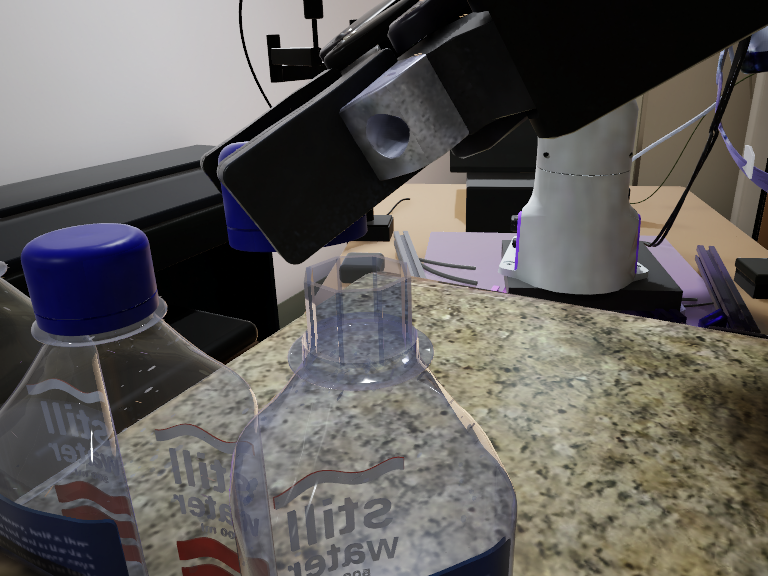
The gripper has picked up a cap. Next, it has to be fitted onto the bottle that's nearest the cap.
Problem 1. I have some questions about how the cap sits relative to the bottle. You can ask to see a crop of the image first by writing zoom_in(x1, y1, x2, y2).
zoom_in(130, 20, 520, 410)
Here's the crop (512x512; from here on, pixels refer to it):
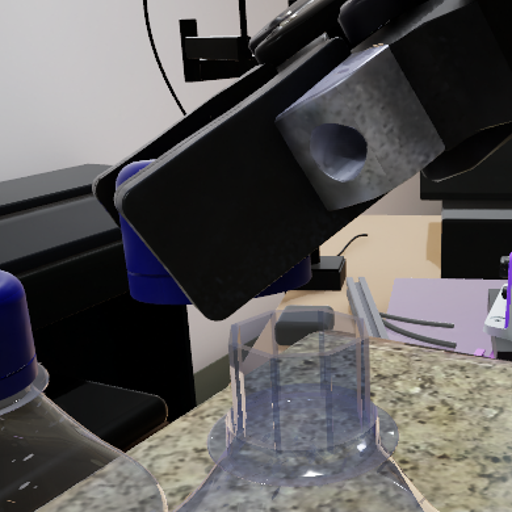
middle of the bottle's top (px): (298, 330)
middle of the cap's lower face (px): (222, 285)
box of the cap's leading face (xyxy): [130, 270, 312, 305]
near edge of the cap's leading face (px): (218, 303)
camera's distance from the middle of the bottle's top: 13.3 cm
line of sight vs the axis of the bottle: 70°
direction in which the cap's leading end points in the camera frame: [0.08, 0.96, 0.26]
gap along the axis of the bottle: 7.1 mm
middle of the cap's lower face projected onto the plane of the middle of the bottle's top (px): (225, 326)
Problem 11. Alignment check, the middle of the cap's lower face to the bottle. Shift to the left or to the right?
right
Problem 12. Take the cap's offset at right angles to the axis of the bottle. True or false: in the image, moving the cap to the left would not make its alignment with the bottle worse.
False
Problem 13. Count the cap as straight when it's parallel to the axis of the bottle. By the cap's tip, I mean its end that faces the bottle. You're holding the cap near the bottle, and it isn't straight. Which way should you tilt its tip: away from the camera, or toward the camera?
away
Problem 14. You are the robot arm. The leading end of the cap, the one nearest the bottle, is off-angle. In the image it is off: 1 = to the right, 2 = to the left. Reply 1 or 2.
1
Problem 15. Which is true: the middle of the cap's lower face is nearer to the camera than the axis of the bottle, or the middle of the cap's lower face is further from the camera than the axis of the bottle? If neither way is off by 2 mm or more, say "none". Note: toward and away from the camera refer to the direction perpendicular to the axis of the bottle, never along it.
further
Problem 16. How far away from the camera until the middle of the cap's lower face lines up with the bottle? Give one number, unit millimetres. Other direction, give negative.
-4.1
